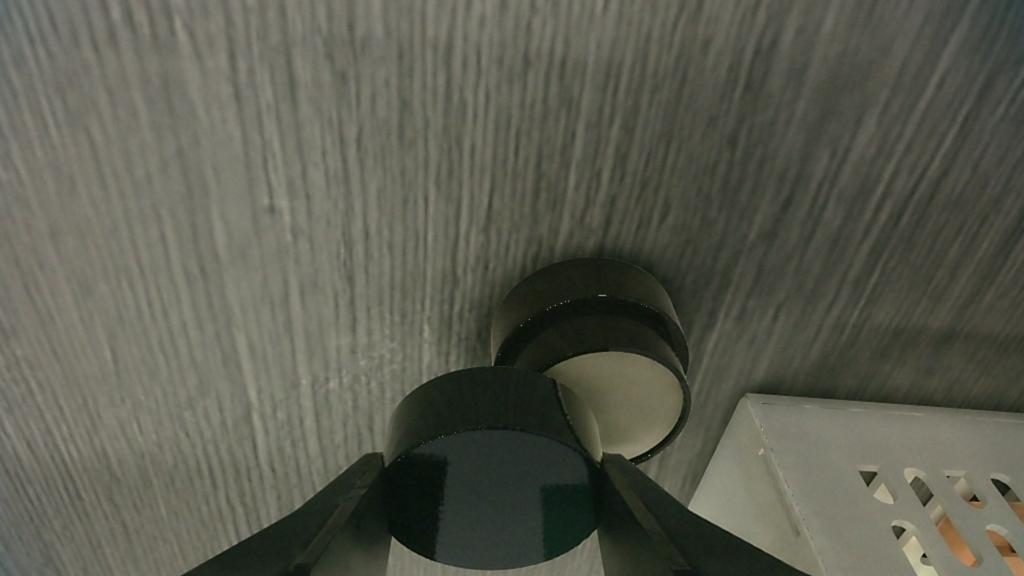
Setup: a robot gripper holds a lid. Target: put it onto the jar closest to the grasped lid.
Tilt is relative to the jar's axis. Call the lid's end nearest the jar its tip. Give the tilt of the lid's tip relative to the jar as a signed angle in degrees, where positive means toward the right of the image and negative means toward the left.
+2°
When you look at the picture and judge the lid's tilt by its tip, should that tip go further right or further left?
The tip should go further left.
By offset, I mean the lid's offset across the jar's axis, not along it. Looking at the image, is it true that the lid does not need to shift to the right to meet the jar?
No
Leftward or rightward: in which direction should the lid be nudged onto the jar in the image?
Rightward
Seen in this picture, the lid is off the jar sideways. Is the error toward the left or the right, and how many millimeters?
Toward the left, 23.6 mm
